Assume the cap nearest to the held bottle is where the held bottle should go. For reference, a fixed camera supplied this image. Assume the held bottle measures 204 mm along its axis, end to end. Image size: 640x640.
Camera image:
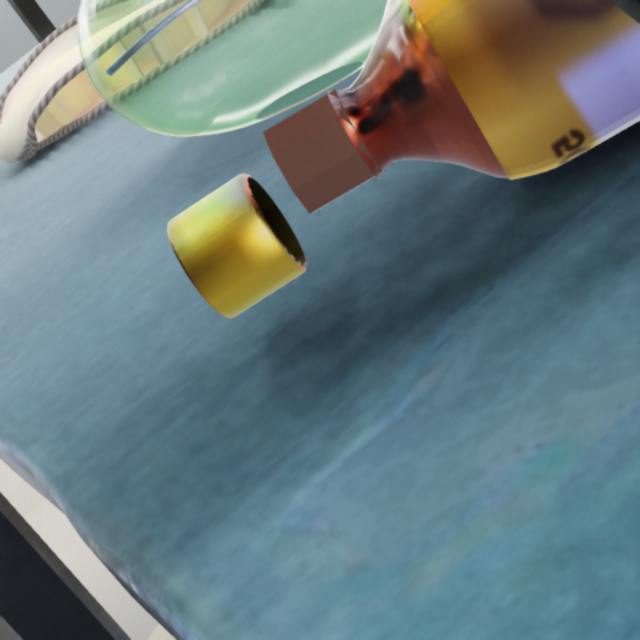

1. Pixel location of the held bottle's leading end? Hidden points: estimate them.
(289, 172)
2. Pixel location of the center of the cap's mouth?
(276, 220)
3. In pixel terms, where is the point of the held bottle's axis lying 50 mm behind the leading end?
(446, 80)
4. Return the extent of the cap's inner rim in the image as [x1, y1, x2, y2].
[247, 176, 305, 263]
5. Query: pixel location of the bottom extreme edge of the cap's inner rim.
(304, 263)
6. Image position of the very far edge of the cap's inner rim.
(283, 215)
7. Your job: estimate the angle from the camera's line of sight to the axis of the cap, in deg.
81 degrees
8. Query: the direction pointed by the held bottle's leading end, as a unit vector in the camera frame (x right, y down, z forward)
[-0.86, 0.49, 0.16]
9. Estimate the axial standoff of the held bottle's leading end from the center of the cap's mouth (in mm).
10.7 mm
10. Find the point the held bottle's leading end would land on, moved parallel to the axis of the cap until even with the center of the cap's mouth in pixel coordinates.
(257, 193)
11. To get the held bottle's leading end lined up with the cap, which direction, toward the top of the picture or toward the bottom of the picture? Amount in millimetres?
down, 9.2 mm
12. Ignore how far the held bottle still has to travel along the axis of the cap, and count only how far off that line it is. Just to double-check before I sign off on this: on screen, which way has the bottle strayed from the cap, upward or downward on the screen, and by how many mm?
Upward, 9.2 mm
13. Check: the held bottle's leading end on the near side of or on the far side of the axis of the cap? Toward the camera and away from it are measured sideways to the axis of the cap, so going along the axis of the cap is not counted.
near side
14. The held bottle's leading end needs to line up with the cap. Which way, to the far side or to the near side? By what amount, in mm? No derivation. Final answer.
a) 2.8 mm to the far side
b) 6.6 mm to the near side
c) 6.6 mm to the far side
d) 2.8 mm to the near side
a
